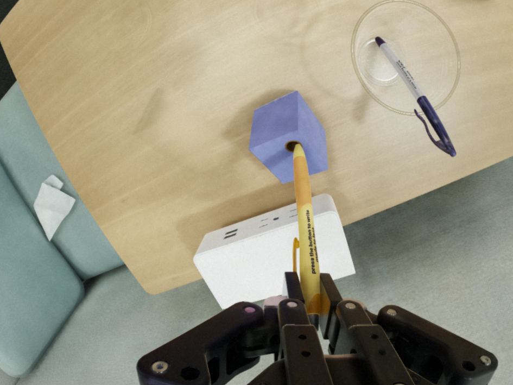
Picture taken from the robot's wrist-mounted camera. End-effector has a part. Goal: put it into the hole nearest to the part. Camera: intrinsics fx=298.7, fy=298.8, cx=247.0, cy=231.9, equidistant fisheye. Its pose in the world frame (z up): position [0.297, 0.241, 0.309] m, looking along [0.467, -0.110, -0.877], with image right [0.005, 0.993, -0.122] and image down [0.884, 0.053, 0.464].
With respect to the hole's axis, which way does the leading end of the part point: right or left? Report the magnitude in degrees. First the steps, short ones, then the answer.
Leading end at [297, 145]
50 mm back along its center line: [303, 196]
If it were straight, that would be at [297, 199]
The difference has a component of 5.9 px right
At about 1.5 px/mm, that's 5.9 / 1.5 = 3.9 mm
Its rear end leans asin(3.9 / 50) = 4° that way, so its leading end points left
Final answer: Left, 4°

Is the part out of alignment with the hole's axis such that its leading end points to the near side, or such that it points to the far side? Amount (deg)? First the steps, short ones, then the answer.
If it were straight, the part would be seen about 46° from end-on
It's seen about 43° from end-on
Its rear end leans 46 - 43 = 3° to the near side, so its leading end points to the far side
Final answer: Far side, 3°

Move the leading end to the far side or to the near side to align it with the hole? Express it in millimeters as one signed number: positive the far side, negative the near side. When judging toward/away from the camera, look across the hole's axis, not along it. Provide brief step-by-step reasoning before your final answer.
Leading end at [297, 145], hole at [293, 146]
Gap along the axis ≈ 1.5 mm
Pushed straight in, it lands at [297, 144]
Its miss has a component of 2.6 px to the near side
Scale that way ≈ 0.89 px/mm
Offset = 2.6 / 0.89 = 2.9 mm
Final answer: 2.9

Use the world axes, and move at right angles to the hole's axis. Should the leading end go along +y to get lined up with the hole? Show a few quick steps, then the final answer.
Move right ≈ -3.3 mm, along [-0.03, 1.00, 0.03]
Move to the far side ≈ 2.9 mm, along [0.82, 0.05, -0.57]
y: -3.3 × 1.0 + 2.9 × 0.05 = -3.2 mm
Final answer: No

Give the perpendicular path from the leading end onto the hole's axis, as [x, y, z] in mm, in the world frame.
[2.5, -3.2, -1.8]

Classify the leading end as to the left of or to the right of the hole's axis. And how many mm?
Right, 3.3 mm

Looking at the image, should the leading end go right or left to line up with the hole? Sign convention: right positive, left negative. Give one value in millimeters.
-3.3

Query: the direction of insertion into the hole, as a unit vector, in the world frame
[-0.58, 0.01, -0.82]

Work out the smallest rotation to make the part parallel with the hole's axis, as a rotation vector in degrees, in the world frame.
[4, 4, -2]

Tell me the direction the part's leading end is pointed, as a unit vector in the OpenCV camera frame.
[0.03, -0.86, 0.51]

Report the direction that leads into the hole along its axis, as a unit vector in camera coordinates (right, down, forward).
[0.10, -0.89, 0.45]

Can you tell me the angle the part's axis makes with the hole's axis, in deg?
6°
